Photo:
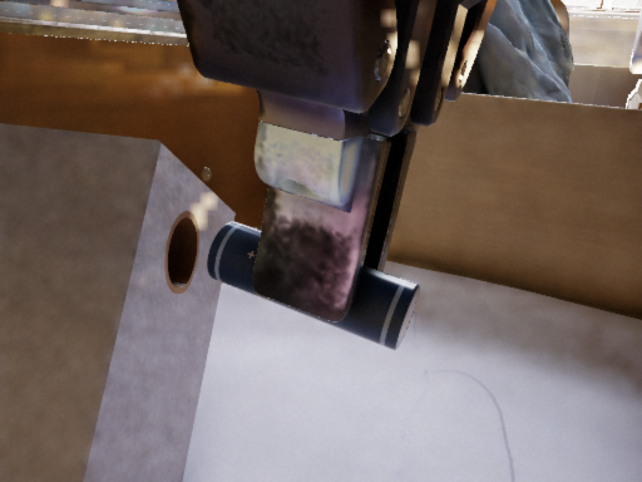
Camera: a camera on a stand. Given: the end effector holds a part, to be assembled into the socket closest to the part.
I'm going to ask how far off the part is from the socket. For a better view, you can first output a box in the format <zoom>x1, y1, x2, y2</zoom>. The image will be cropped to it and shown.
<zoom>100, 120, 440, 460</zoom>
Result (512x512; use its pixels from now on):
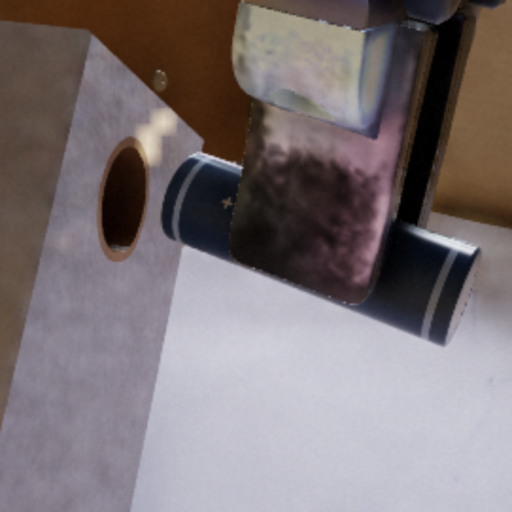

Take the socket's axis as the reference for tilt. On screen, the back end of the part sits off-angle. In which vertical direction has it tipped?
Down

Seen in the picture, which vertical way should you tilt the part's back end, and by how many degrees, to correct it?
Up, 11°

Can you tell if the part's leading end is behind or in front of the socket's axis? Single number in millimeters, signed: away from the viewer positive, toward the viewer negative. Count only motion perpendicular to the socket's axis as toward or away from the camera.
-1

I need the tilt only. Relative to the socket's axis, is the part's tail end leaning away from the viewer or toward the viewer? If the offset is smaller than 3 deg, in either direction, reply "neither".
toward

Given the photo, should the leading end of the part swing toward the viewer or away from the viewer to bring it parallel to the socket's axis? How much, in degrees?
9 deg toward
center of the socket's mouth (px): (125,200)
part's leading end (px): (180,194)
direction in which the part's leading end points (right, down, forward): [-0.90, -0.31, 0.32]
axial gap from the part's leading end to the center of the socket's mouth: 9 mm
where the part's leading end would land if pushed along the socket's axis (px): (125,186)
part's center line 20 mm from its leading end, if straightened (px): (302,211)
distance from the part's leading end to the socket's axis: 2 mm
